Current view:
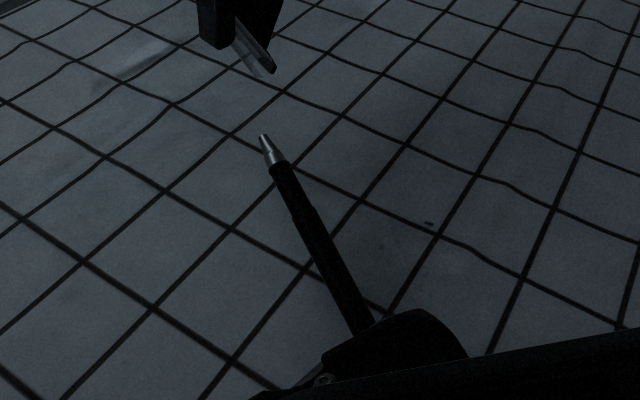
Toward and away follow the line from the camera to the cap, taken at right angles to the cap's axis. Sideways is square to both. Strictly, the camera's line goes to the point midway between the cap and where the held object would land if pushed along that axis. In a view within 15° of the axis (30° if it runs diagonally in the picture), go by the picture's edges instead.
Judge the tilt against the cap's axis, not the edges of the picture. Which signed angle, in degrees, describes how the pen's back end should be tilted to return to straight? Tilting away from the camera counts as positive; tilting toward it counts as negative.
-11.6°
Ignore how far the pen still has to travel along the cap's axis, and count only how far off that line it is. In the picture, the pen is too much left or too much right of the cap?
Too much left
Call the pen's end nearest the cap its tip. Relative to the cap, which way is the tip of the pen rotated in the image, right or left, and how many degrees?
Right, 6.5 degrees
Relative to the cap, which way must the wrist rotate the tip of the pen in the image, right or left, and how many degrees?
Left, 6.5 degrees
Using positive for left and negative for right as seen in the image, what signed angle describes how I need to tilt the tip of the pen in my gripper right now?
6.5°
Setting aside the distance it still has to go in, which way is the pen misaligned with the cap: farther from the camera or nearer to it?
Farther
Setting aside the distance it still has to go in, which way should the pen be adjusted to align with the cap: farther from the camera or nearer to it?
Nearer
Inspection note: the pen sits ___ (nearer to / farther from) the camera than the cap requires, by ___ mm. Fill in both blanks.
Farther from, 10 mm
